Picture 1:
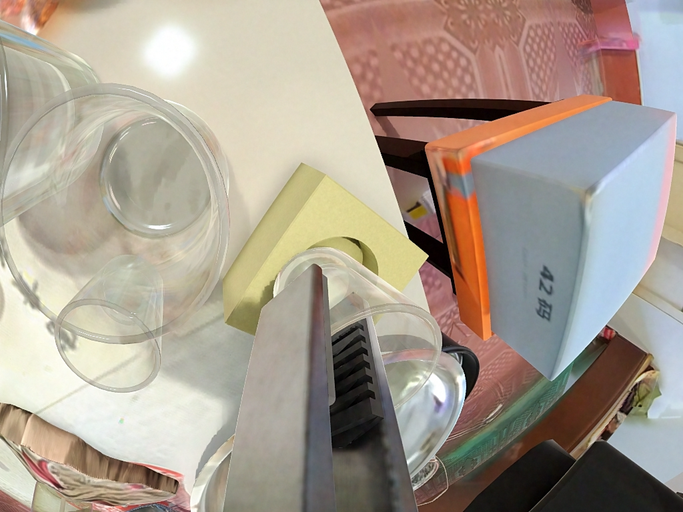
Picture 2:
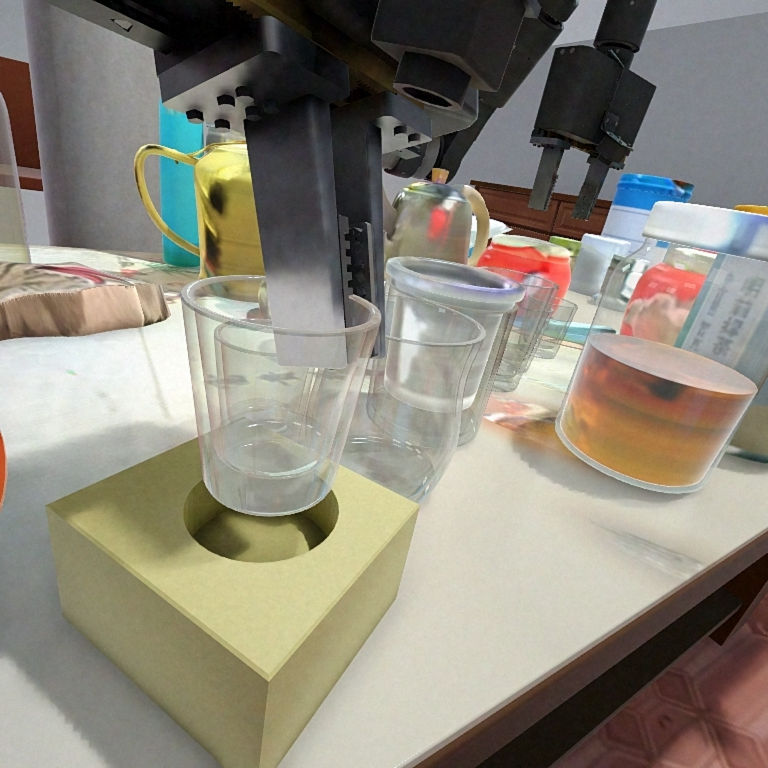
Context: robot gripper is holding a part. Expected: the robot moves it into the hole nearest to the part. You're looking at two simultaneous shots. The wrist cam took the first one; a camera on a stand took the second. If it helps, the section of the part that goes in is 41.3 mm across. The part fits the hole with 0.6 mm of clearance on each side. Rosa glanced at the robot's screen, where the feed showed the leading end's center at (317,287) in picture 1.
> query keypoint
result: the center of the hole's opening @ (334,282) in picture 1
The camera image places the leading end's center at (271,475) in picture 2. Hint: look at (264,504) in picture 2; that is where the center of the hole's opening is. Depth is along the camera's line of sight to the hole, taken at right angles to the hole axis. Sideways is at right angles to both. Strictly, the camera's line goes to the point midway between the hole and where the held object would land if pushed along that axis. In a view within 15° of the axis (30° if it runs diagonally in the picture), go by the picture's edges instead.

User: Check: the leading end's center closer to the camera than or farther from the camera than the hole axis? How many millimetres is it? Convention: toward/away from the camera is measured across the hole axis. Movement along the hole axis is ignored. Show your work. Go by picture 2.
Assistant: Picture 2: leading end at (271,475), hole at (264,504)
Picture 1: leading end at (317,287), hole at (334,282)
Let g be the gap along the axis, d the offset away from picture 2's camera, and s the offset to the right in picture 2
s ≈ 1.1 mm
In picture 2 it looks 8.5 mm out along the axis: 0.77 g + 0.64 d = 8.5
In picture 1 it looks -2.5 mm out along the axis: 0.57 g - 0.4 d - 0.72 s = -2.5
Solving: g = 3.4 mm, d = 9.2 mm
Final answer: 9.2 mm farther

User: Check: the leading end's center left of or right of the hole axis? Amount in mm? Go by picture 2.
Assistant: 1.1 mm right

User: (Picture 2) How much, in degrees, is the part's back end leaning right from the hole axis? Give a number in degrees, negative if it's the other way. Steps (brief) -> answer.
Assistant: Leading end at (271,475)
50 mm back along its center line: (285,315)
If it were straight, that would be at (285,315)
The difference has a component of 0.5 px left
At about 4.01 px/mm, that's 0.5 / 4.01 = 0.1 mm
Its back end leans asin(0.1 / 50) = 0° that way
Final answer: 0
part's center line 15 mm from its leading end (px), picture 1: (328,306)
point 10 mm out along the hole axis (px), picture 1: (342,293)
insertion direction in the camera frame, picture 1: [-0.35, -0.39, 0.85]
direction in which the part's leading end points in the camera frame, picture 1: [-0.35, -0.39, 0.85]
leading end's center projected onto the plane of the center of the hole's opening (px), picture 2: (270,485)
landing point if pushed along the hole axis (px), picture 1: (315,283)
